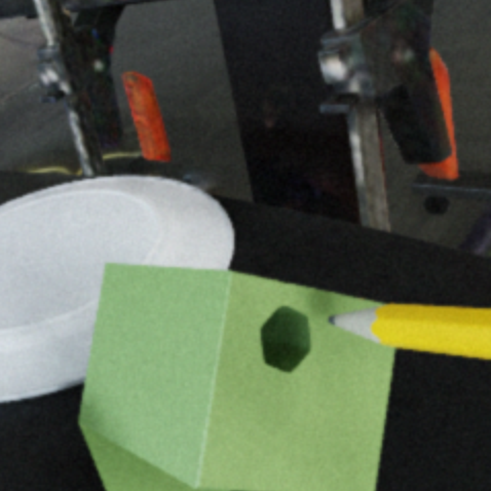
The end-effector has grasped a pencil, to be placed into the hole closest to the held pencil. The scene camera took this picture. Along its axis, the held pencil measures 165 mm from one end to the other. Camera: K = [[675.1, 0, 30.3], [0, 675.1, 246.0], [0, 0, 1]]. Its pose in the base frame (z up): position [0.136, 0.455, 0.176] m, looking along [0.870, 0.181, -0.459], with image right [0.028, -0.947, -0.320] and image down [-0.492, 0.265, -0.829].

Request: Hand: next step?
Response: Swing the pencil's back end 4° further from the camera, pivoting on its leading end. Move the pencil 5 mm toward the bottom of the picture and 6 mm nearer to the camera. Then slide it straight in.
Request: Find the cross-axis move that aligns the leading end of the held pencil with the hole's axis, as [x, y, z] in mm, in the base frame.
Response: [-4.5, 7.0, -0.1]
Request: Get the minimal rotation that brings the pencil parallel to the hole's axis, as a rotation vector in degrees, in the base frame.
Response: [2, -3, 2]
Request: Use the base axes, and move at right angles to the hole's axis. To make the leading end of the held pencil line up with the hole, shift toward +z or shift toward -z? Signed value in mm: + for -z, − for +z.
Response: 0
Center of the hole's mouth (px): (286, 339)
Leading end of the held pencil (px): (330, 319)
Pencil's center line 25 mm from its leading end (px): (440, 329)
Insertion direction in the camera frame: [-0.37, -0.01, 0.93]
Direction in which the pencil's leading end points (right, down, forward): [-0.31, 0.04, 0.95]
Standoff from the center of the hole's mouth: 4 mm
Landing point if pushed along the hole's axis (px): (313, 317)
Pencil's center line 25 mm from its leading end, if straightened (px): (447, 336)
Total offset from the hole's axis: 8 mm
